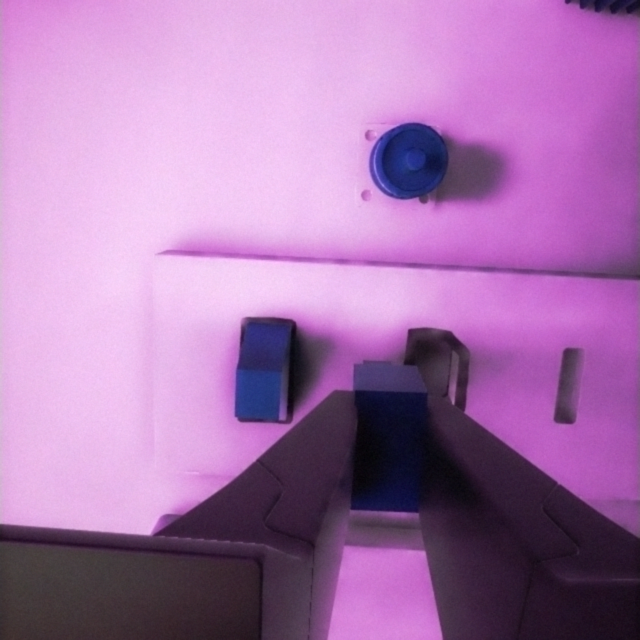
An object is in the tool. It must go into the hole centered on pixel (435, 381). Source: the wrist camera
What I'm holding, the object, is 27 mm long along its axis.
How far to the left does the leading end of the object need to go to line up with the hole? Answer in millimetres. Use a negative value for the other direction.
-12.3
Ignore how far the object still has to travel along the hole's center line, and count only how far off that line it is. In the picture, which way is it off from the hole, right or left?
left
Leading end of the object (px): [379, 399]
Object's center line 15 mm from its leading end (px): [384, 426]
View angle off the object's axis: 19 degrees
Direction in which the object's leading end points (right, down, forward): [0.04, -0.20, 0.98]
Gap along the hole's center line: 7.9 mm
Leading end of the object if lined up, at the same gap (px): [440, 393]
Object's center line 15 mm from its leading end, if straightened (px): [384, 427]
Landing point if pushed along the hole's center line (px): [377, 387]
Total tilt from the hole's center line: 1 degree
